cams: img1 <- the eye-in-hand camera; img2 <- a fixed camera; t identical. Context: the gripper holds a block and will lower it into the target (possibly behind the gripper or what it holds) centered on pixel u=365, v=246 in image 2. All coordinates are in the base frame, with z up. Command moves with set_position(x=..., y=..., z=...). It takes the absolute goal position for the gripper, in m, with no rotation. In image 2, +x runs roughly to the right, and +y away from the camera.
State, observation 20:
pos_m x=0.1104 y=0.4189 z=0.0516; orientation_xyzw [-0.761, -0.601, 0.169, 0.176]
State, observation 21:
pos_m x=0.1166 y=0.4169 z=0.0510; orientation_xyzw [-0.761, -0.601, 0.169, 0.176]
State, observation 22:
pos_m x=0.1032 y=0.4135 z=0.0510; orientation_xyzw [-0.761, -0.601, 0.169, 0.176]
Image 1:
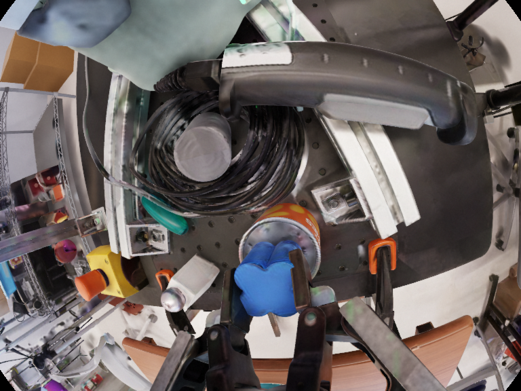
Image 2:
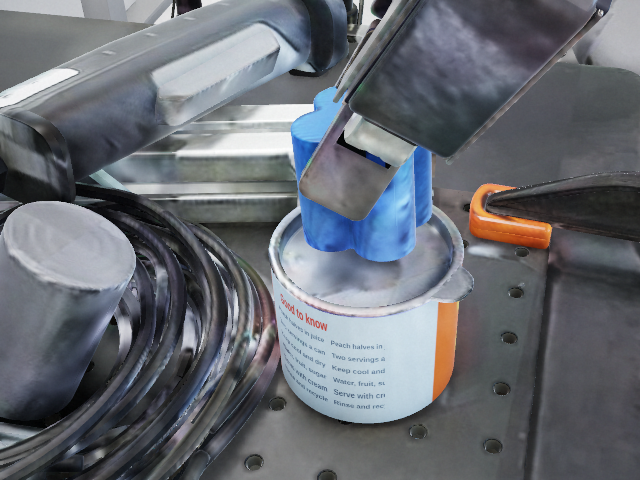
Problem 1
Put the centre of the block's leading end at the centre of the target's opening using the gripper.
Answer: set_position(x=0.1021, y=0.4133, z=0.0415)
